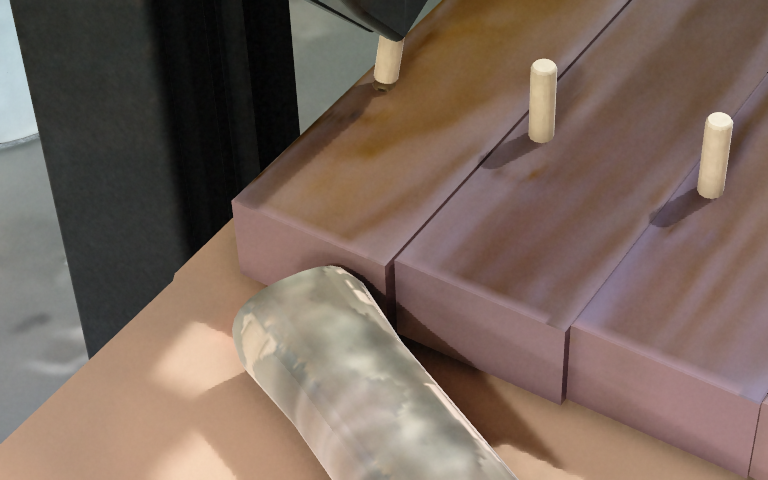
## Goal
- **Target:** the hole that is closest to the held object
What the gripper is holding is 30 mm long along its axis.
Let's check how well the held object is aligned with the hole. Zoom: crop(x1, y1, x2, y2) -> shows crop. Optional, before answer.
crop(340, 10, 440, 110)
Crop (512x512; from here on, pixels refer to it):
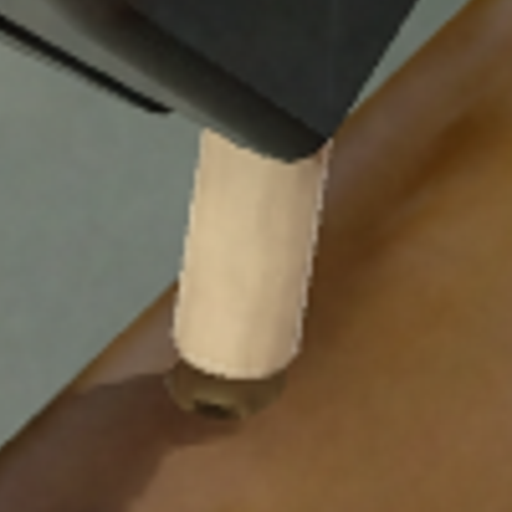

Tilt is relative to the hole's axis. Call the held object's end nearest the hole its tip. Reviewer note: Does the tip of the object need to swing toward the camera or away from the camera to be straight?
The tip needs to swing 14° away from the camera.

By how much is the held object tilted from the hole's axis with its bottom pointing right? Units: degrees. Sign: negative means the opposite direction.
-10

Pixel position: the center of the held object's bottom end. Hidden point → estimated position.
(232, 357)

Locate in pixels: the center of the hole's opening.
(226, 381)

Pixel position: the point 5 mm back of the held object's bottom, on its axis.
(248, 255)

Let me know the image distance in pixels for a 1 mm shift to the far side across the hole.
13.6

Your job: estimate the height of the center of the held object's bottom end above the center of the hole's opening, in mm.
1.7 mm

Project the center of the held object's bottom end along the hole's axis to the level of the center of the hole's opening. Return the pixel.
(233, 386)

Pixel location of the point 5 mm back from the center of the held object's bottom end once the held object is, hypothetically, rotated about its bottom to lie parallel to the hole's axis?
(229, 268)
